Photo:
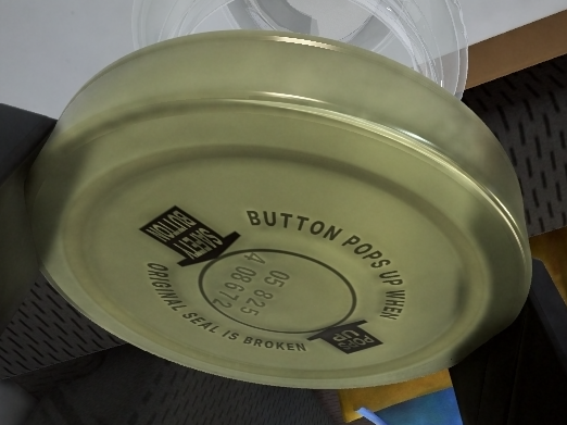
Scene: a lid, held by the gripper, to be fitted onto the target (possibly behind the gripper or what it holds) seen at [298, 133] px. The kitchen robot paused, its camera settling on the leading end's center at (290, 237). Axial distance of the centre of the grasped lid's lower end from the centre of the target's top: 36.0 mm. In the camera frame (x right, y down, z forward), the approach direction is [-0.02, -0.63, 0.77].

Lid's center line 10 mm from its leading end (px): (280, 294)
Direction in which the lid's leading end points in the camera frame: [0.07, -0.81, 0.58]
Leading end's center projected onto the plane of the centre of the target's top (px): (300, 131)
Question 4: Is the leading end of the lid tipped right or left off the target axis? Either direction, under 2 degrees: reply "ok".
Right
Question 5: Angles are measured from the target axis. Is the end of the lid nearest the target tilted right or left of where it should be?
right
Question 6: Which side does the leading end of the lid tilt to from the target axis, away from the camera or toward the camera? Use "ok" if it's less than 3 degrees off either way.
Toward
